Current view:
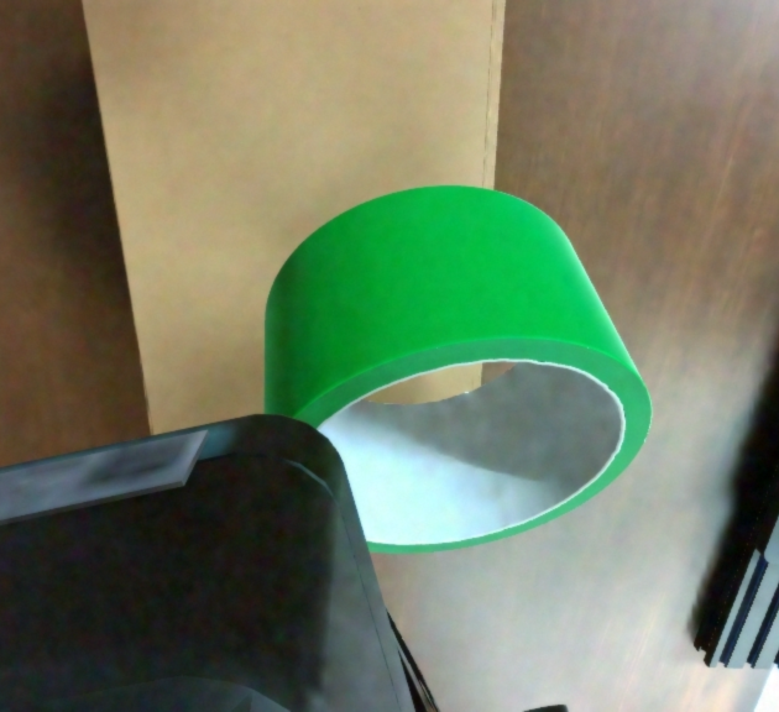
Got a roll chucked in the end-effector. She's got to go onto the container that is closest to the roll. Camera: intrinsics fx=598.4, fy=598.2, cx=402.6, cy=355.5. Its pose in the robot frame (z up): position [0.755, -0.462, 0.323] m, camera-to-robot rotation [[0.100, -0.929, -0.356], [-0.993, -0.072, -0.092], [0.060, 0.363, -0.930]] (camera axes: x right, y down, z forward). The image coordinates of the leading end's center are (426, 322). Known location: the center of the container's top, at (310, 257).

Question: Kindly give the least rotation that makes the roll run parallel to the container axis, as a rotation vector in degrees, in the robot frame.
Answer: [-8, 27, 0]
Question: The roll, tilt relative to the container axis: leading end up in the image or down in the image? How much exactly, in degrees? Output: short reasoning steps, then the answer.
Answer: Leading end at (426, 322)
30 mm back along its center line: (445, 405)
If it were straight, that would be at (438, 361)
The difference has a component of 50.5 px down in the image
At about 3.69 px/mm, that's 50.5 / 3.69 = 13.7 mm
Its back end leans asin(13.7 / 30) = 27° that way, so its leading end points up in the image
So: up, 27°
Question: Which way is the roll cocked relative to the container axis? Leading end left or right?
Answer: left
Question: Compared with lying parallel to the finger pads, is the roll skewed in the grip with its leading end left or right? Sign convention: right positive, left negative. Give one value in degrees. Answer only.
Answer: 1
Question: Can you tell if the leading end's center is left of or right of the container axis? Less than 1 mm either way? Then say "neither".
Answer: right
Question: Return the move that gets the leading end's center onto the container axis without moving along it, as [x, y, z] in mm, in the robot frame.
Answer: [3.1, 38.0, 0.0]
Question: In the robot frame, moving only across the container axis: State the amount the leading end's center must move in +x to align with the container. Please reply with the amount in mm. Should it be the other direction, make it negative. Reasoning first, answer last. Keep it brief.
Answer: Move right ≈ -37.5 mm, along [0.10, -0.99, 0.00]
Move down in the image ≈ -6.9 mm, along [-0.99, -0.10, 0.00]
x: -37.5 × 0.1 + -6.9 × -0.99 = 3.1 mm
So: 3.1
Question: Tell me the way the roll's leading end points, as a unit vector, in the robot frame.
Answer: [0.44, 0.14, -0.89]
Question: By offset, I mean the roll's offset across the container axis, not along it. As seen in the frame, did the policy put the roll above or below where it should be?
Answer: Below
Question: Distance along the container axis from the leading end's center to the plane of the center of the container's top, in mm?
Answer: Unclear when looking along the axis: roughly 45 to 69 mm. A side view would settle it.
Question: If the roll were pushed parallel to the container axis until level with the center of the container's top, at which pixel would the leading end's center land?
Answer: (411, 274)
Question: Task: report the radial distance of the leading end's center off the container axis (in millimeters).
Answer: 38.2 mm
